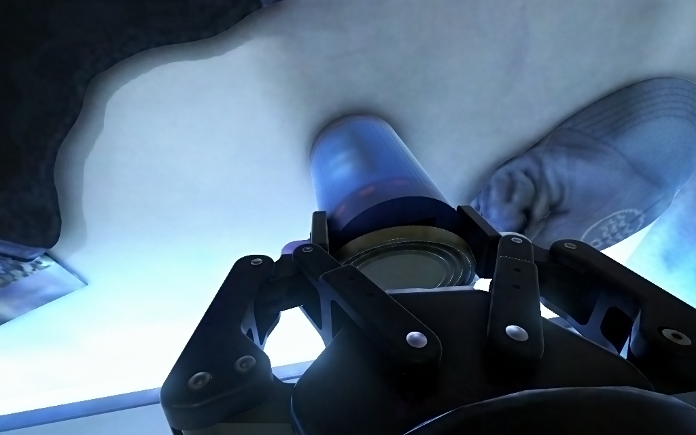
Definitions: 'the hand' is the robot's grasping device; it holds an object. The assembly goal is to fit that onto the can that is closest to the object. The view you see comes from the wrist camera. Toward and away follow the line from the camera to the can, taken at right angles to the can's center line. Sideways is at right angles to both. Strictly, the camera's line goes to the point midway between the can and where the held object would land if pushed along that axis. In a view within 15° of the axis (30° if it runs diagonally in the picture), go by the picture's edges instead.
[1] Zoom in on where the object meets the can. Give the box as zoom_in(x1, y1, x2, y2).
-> zoom_in(270, 130, 560, 420)
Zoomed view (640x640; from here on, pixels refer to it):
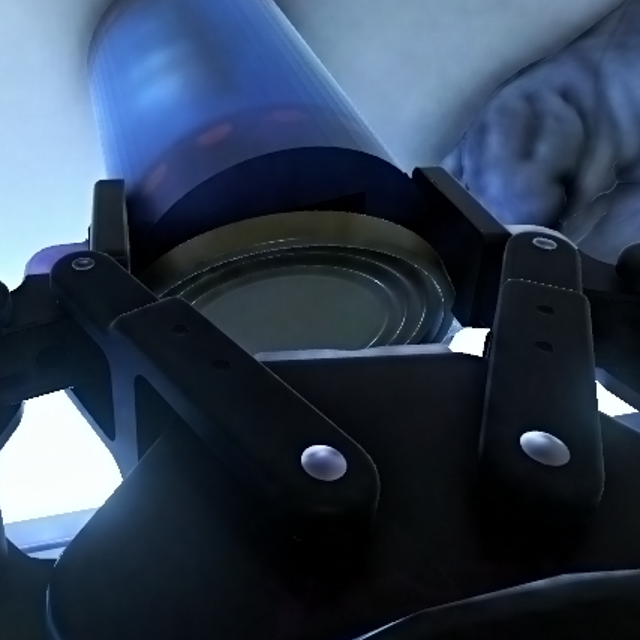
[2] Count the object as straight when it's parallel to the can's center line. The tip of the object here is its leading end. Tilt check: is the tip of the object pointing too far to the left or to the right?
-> right
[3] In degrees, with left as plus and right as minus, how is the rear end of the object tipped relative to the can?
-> +9°
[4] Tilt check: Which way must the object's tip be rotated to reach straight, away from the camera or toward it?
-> The tip must be rotated 6° away from the camera.
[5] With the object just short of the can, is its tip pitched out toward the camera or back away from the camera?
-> Out toward the camera
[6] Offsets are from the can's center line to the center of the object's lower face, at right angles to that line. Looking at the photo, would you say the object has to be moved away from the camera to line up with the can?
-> No
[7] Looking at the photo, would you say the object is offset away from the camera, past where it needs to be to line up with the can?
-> Yes
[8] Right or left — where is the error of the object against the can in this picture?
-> Left
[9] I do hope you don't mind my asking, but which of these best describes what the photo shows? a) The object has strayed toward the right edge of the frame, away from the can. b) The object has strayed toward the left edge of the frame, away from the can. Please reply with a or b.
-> b
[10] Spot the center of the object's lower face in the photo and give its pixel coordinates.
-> [280, 317]
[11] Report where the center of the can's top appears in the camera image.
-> [282, 277]
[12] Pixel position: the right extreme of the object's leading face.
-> [446, 277]
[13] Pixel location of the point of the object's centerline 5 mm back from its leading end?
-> [284, 336]
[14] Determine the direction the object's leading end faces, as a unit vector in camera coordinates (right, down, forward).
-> [-0.07, -0.73, 0.68]
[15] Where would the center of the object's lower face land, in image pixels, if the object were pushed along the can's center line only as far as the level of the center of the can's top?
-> [270, 293]
